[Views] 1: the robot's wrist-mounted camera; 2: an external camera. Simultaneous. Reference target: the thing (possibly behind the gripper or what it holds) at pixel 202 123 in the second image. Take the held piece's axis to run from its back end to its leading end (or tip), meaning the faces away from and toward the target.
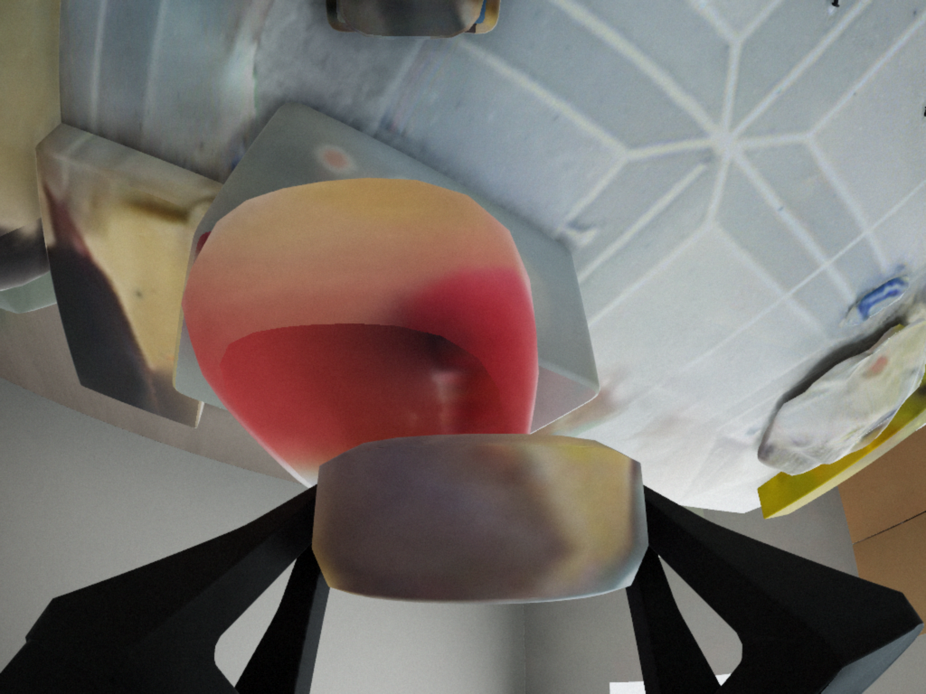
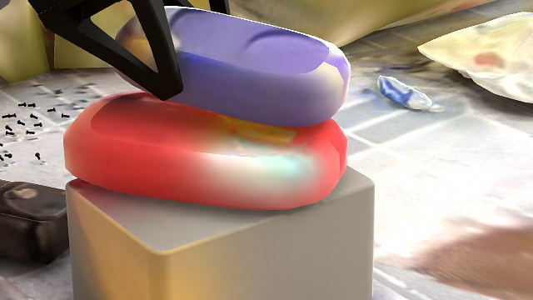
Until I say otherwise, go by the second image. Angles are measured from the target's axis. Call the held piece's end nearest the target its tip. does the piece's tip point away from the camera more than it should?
yes
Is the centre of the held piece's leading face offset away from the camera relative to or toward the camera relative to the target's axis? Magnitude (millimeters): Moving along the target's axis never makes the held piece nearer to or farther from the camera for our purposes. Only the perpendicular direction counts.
24.0 mm away
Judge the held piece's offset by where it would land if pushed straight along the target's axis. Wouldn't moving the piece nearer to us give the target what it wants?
Yes
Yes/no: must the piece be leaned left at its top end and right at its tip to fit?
yes
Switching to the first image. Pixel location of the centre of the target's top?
[383, 455]
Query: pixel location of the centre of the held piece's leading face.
[476, 495]
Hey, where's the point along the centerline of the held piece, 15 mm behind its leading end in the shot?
[477, 545]
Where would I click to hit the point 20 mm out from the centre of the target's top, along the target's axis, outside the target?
[378, 520]
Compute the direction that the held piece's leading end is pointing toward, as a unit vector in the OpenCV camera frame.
[0.01, -0.87, 0.48]
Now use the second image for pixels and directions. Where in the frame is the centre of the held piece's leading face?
[227, 86]
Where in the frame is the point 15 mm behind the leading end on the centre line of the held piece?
[230, 62]
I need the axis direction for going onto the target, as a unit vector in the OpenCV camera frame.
[0.01, 0.91, 0.42]
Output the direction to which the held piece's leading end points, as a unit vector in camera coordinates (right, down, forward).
[-0.10, 0.88, 0.47]
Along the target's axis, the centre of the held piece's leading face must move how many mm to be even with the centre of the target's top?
10.9 mm
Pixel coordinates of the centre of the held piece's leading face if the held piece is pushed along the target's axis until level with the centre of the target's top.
[228, 104]
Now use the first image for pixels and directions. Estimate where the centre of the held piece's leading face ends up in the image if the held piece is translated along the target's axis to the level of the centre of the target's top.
[476, 460]
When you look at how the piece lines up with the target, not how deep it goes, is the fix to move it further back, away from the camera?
No
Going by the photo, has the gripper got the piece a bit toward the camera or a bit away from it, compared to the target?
A bit away from the camera, 1.3 mm.
